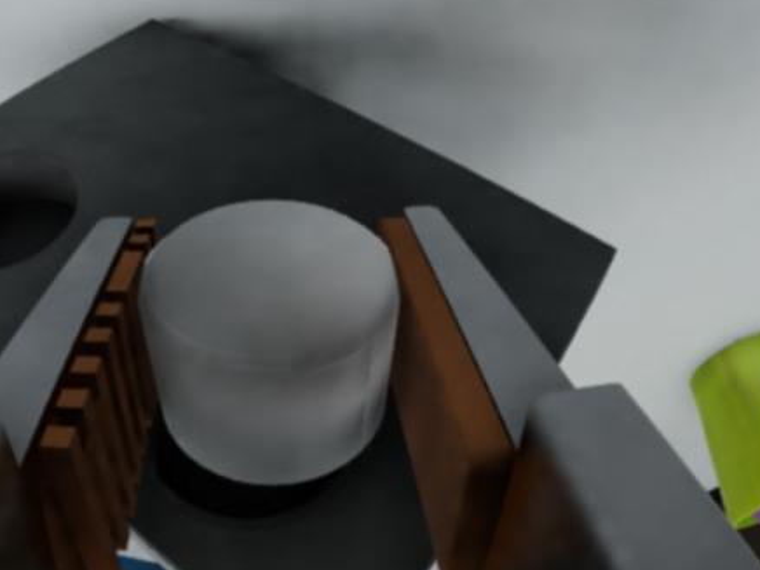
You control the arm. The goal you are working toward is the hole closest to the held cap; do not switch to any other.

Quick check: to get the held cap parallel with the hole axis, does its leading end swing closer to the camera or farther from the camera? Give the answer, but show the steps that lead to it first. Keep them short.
If it were straight, the held cap would be seen about 28° from end-on
It's seen about 40° from end-on
Its back end leans 40 - 28 = 12° farther from the camera, so its leading end points closer to the camera
Answer: Farther
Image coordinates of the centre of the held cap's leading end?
(273, 390)
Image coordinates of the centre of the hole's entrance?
(247, 415)
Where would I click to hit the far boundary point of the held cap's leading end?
(267, 315)
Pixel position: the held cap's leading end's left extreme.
(161, 395)
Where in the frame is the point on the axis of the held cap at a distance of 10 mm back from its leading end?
(270, 329)
